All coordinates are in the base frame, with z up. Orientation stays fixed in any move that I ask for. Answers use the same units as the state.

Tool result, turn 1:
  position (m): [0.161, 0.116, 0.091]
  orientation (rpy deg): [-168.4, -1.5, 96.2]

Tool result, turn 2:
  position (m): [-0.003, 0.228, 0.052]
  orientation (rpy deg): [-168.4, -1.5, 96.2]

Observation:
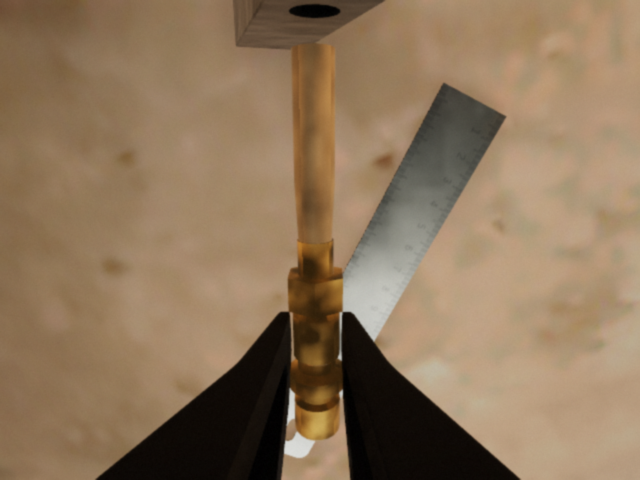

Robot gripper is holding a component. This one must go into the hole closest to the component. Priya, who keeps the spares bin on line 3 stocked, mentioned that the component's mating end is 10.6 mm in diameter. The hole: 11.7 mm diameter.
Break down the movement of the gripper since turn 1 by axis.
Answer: [-0.164, 0.112, -0.039]
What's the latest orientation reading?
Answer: [-168.4, -1.5, 96.2]
